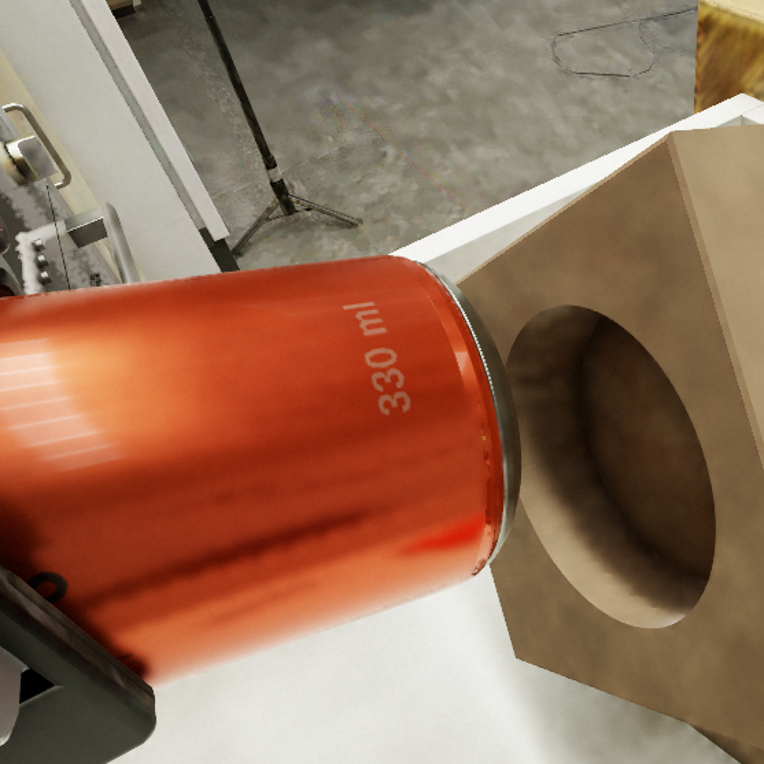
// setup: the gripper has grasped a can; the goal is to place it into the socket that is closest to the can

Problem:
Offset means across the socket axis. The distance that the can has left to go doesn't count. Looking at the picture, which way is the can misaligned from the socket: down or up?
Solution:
Up
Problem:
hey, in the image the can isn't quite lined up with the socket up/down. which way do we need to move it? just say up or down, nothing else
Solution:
down
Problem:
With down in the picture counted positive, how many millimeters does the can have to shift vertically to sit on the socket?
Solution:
19 mm
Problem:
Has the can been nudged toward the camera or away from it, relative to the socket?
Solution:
Away from it
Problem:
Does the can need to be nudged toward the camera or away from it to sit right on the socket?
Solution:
Toward it
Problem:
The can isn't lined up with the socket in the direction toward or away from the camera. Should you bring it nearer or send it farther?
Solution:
Nearer
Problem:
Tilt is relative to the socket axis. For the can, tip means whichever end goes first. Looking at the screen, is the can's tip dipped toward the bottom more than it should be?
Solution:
Yes
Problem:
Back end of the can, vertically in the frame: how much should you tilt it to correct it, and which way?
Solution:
3°, down
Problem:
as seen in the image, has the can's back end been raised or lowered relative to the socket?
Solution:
it's been raised.
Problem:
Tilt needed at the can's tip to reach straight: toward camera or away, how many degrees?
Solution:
Away, 2°
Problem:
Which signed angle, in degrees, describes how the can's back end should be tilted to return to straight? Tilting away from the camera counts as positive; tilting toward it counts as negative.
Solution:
-2°
